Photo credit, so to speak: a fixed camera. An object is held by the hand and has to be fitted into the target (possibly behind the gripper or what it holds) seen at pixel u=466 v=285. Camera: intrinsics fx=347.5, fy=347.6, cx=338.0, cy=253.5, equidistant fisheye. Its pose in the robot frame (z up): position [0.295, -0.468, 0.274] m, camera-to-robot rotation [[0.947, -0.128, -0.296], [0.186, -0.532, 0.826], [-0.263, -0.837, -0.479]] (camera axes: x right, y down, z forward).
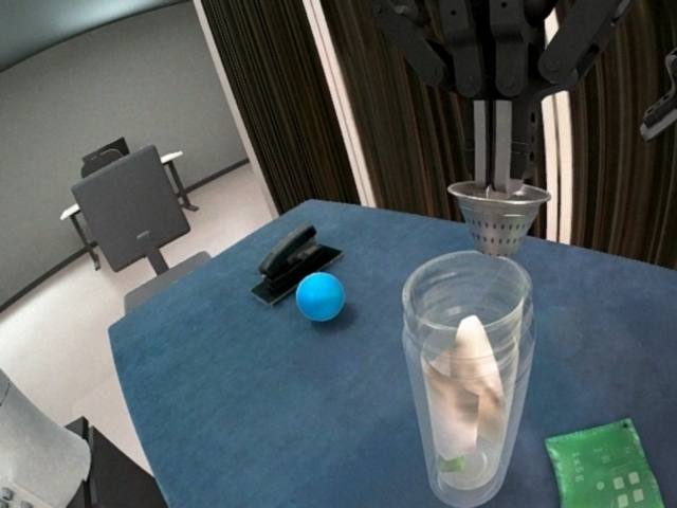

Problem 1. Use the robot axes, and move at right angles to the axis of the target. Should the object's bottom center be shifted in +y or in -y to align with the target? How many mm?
20.1 mm -y

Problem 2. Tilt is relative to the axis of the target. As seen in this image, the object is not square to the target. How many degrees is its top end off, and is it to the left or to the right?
8 degrees, to the right

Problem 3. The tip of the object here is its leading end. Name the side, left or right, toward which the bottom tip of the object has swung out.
left

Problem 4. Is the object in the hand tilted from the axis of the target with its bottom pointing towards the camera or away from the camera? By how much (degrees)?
12° towards

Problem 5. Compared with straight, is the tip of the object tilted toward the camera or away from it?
The tip is tilted 12° toward the camera.

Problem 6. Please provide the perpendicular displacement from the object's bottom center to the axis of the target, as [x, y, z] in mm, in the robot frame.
[-16.4, -20.1, 0.0]

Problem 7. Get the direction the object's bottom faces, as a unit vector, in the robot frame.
[-0.16, -0.19, -0.97]

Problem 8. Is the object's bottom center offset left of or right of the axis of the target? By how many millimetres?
13.6 mm right

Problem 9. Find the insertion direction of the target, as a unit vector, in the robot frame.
[0.00, 0.00, -1.00]

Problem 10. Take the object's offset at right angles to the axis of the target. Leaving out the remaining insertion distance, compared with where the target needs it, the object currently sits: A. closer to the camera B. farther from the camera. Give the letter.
B

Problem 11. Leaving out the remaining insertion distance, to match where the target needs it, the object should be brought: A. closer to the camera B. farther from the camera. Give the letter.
A

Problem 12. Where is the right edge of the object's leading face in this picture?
(517, 250)

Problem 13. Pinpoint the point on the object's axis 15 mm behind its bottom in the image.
(498, 216)

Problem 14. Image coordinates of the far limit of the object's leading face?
(493, 241)

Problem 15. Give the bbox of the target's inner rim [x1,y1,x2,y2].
[409, 253, 524, 326]

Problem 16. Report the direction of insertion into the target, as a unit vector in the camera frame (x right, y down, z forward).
[0.26, 0.84, 0.48]

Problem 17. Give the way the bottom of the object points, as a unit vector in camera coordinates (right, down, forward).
[0.07, 0.93, 0.36]

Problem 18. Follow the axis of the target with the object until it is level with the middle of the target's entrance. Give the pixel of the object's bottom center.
(495, 254)
